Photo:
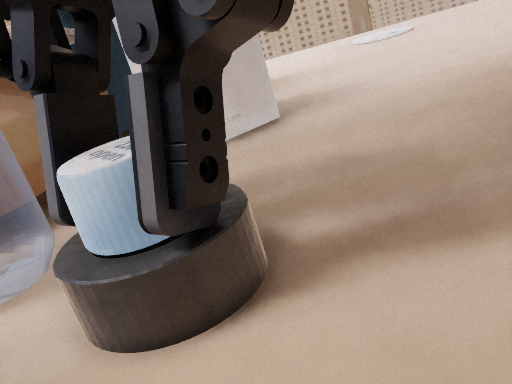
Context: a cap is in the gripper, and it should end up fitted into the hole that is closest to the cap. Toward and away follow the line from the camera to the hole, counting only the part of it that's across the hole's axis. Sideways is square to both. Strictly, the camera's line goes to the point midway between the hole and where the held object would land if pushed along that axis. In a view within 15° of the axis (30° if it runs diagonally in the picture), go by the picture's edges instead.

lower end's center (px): (145, 223)
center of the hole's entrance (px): (151, 223)
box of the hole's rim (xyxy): [89, 195, 212, 258]
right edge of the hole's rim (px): (210, 200)
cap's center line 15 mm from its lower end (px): (125, 175)
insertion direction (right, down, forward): [0.27, 0.90, 0.35]
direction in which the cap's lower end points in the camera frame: [0.27, 0.89, 0.36]
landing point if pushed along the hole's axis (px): (146, 227)
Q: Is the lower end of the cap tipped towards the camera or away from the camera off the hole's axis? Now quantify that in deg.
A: away, 1°
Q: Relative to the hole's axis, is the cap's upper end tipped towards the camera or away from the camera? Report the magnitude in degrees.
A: towards, 1°
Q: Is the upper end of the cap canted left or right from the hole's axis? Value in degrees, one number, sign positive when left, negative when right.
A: 0
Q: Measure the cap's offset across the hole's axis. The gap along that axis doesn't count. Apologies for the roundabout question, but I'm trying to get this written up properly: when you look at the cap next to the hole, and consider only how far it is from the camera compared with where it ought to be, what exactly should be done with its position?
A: Move it farther from the camera
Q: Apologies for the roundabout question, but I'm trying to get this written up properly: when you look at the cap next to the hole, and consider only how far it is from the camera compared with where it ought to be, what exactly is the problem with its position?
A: It's too close to the camera
